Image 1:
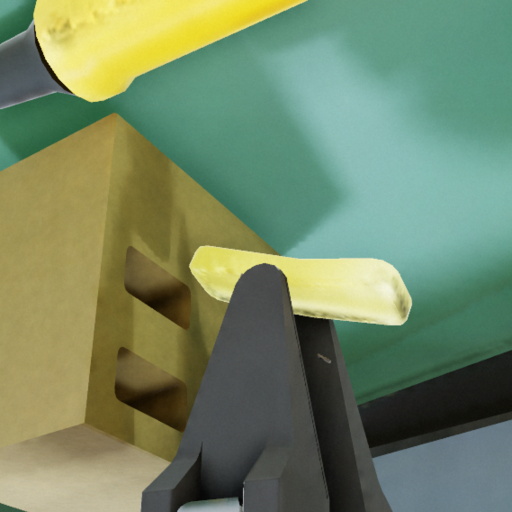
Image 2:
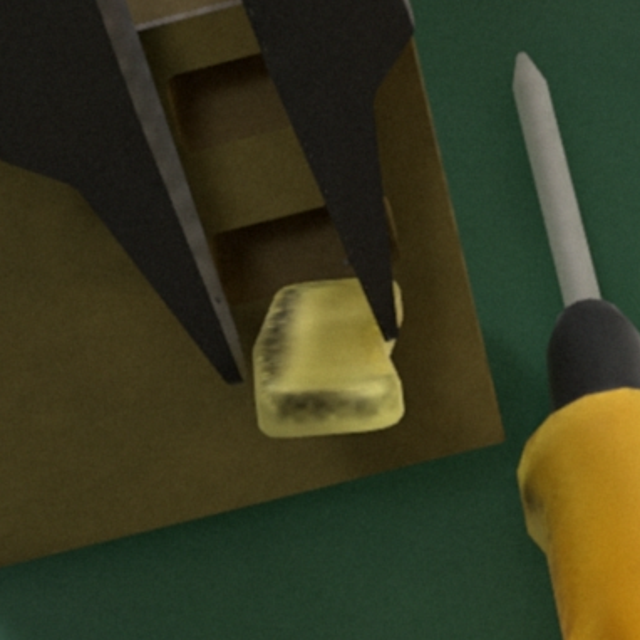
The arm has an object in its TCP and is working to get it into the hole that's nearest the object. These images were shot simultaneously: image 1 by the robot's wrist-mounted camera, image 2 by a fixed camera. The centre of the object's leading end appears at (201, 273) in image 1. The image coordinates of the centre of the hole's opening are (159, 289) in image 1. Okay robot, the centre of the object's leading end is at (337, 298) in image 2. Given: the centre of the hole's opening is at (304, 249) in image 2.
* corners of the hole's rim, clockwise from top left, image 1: (127, 242), (191, 288), (189, 332), (123, 289)
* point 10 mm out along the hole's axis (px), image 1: (206, 271)
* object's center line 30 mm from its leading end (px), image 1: (370, 294)
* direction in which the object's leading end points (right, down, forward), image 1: [-0.83, -0.11, 0.54]
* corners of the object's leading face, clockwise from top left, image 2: (279, 283), (391, 272), (396, 313), (284, 324)
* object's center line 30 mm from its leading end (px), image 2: (320, 397)
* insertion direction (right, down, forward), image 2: [-0.07, -0.59, 0.80]
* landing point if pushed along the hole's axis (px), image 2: (320, 232)
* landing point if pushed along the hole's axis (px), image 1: (151, 291)
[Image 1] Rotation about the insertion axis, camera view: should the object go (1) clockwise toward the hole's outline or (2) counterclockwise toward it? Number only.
2
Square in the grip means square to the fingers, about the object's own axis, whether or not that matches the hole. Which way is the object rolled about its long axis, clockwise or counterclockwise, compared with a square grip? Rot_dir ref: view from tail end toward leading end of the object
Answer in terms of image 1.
clockwise
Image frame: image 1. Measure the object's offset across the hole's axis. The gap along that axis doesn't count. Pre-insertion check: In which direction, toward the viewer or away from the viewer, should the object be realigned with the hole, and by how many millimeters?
Away from the viewer, 2.4 mm
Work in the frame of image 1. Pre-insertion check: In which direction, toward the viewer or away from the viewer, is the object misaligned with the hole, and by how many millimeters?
Toward the viewer, 2.4 mm
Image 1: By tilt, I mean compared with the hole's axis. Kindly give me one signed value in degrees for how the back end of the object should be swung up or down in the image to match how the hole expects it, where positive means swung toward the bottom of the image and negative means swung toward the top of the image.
-22°
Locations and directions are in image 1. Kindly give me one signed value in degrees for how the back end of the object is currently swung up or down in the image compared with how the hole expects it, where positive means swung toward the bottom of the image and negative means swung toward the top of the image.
+22°
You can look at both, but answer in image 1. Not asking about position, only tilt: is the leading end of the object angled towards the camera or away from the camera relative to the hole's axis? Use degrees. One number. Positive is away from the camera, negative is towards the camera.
+9
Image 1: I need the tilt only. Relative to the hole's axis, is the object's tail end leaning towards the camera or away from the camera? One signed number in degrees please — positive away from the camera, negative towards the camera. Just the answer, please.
-9
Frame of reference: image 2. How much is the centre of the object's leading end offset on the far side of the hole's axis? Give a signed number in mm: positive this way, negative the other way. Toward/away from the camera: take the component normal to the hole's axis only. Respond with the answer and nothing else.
-1.5
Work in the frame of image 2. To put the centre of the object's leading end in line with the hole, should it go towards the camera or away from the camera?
away
